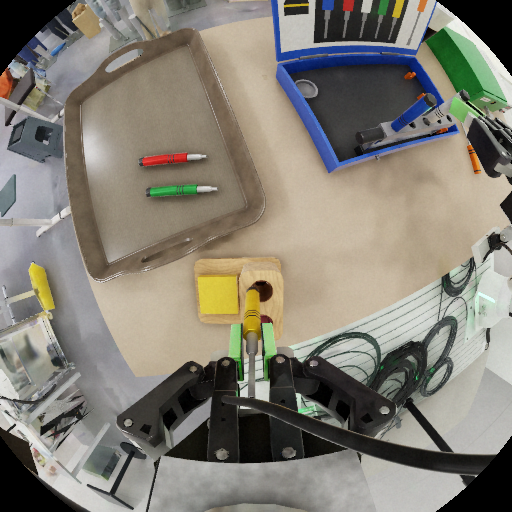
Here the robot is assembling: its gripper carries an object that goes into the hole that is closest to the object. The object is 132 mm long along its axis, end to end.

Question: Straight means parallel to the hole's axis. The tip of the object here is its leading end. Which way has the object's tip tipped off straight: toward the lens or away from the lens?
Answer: Toward the lens, by 9°.

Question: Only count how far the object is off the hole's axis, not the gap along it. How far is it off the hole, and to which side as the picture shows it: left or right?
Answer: 9.1 mm to the left
